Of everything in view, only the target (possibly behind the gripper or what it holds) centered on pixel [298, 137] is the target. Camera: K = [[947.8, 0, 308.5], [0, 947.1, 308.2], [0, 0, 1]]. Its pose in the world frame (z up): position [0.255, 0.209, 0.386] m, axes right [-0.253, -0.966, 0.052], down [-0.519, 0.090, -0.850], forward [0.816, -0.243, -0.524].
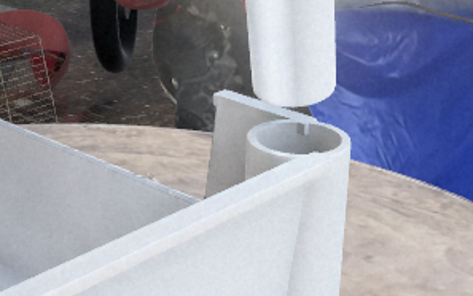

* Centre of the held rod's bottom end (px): (294, 86)
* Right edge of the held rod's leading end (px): (335, 85)
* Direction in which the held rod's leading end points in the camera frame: [0.03, 0.74, 0.67]
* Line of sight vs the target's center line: 69°
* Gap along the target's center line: 8.6 mm
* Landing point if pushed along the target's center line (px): (292, 133)
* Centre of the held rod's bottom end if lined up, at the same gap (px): (301, 89)
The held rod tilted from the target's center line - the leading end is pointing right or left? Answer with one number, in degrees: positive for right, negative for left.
5
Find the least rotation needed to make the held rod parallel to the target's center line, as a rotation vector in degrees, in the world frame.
[7, 9, 0]
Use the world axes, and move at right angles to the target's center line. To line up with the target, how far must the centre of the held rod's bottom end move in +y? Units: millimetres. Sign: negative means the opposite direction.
-0.8
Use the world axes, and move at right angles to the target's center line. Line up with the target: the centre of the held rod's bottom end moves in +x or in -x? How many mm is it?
1.7 mm -x
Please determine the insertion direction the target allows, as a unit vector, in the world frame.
[0.00, 0.00, -1.00]
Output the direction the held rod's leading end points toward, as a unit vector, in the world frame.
[0.16, -0.13, -0.98]
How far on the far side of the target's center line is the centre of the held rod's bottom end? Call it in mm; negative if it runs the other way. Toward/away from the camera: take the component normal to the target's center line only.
1.4
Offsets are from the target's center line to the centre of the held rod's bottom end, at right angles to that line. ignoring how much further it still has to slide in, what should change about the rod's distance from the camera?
make it closer
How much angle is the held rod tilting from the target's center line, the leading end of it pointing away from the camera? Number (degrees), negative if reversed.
11
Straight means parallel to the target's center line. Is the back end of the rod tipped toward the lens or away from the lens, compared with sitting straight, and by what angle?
Toward the lens, 11°
